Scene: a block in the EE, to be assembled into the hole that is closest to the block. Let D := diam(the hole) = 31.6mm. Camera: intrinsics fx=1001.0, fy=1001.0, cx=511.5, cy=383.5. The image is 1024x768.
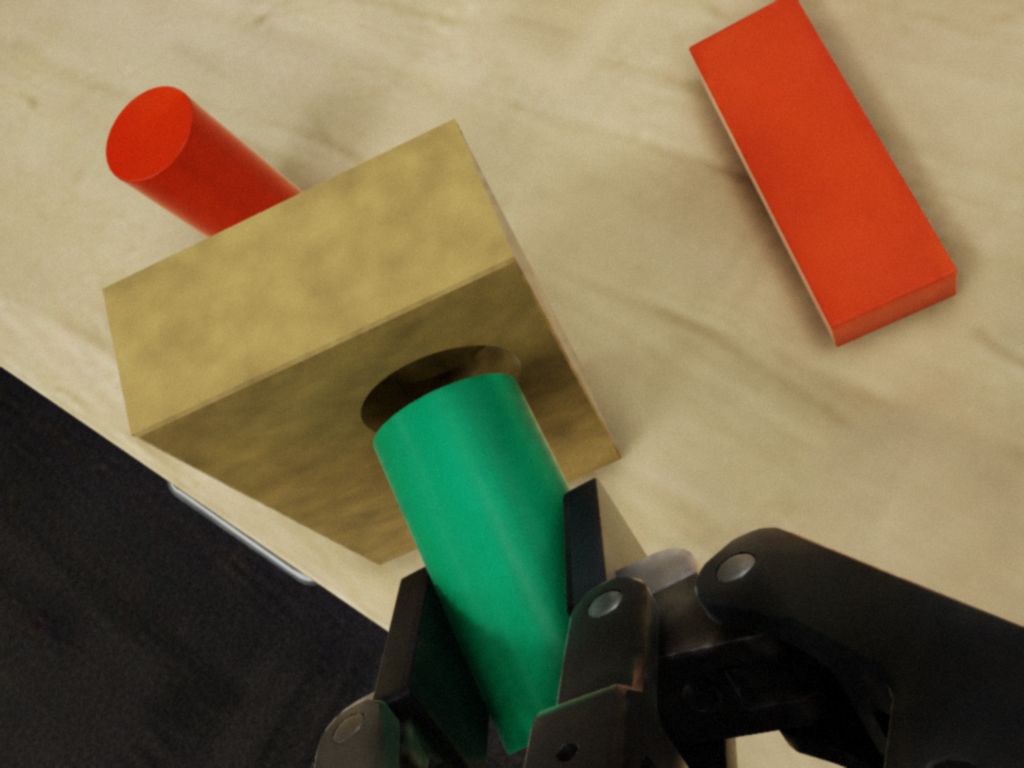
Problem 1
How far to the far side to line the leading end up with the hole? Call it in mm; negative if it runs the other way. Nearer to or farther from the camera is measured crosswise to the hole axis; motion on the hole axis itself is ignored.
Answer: -0.2

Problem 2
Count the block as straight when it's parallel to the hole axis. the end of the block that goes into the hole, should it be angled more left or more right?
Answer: right

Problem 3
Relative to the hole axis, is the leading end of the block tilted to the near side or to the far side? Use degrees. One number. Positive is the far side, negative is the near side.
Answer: -7

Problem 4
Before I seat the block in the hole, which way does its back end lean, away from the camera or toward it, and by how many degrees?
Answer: Away from the camera, by 7 degrees.
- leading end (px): [445, 413]
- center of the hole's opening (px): [442, 393]
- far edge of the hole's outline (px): [454, 426]
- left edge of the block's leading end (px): [373, 446]
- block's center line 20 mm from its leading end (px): [489, 508]
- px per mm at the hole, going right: 5.3
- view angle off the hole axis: 63 degrees
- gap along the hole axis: 4.1 mm
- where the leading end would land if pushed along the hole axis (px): [438, 395]
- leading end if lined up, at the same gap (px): [448, 411]
